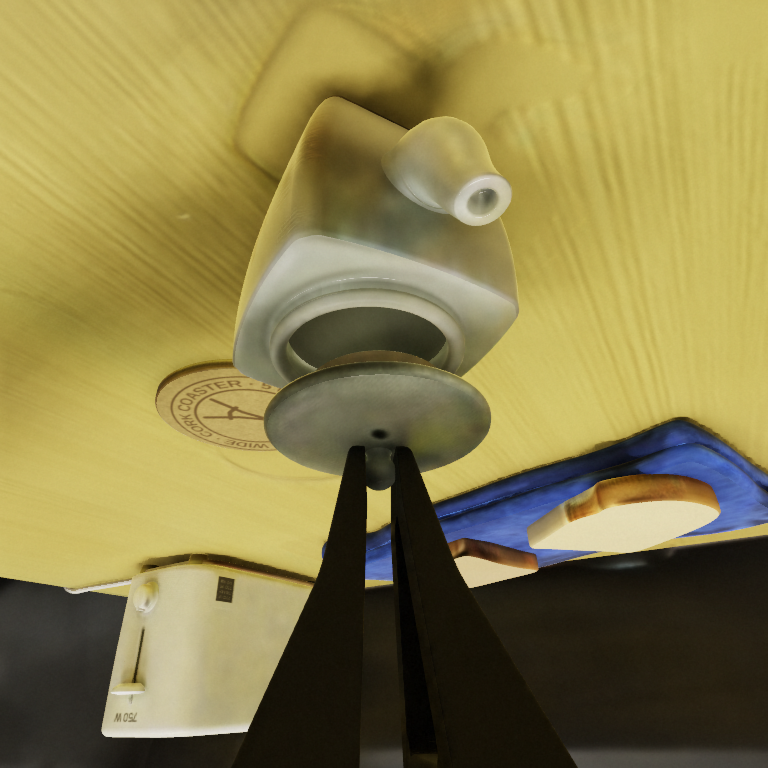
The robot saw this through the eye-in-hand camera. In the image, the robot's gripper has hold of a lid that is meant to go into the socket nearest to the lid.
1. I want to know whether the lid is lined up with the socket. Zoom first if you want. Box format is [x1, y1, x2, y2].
[220, 240, 520, 540]
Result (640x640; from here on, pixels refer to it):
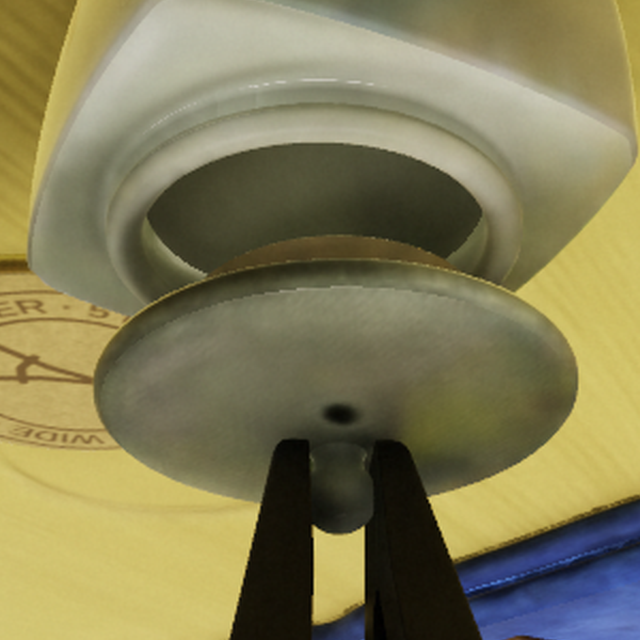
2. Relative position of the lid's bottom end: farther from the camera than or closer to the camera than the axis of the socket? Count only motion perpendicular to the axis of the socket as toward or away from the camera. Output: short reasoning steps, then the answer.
Leading end at (334, 322), socket at (316, 259)
Gap along the axis ≈ 3.2 mm
Pushed straight in, it lands at (334, 299)
Its miss has a component of 40.5 px farther from the camera
Scale that way ≈ 4.54 px/mm
Offset = 40.5 / 4.54 = 8.9 mm
Final answer: Farther
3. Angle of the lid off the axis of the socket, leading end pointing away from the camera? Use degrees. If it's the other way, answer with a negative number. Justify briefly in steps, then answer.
If it were straight, the lid would be seen about 59° from end-on
It's seen about 58° from end-on
Its tail end leans 59 - 58 = 1° closer to the camera, so its leading end points farther from the camera
Final answer: 1
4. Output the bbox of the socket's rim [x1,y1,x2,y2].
[139, 146, 493, 345]
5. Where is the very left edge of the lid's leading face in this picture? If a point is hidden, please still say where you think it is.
(183, 325)
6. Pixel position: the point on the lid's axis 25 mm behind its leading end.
(339, 516)
